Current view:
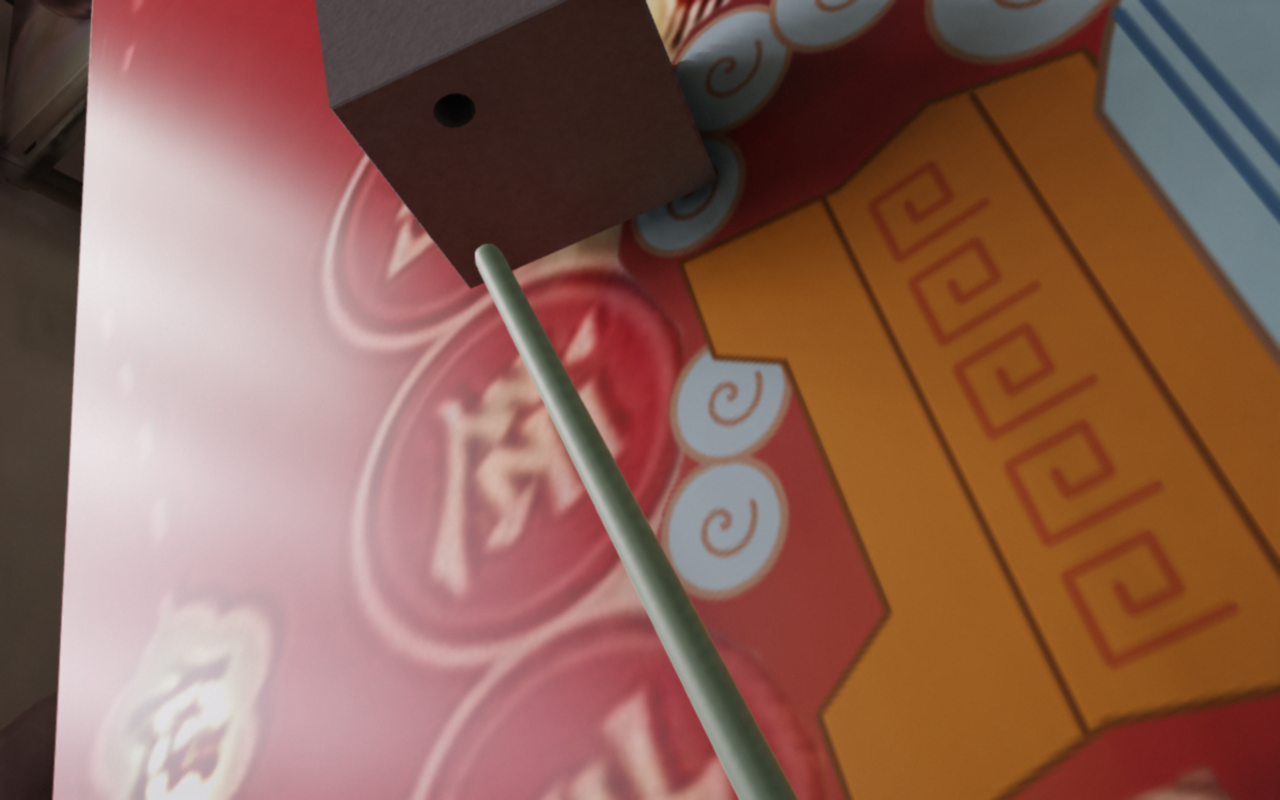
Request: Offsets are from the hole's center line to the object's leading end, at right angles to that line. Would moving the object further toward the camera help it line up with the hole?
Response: No

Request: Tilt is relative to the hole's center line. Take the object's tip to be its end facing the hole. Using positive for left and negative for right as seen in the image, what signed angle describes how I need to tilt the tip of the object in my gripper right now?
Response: -10°

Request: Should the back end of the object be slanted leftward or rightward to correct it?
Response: It should be slanted leftward.
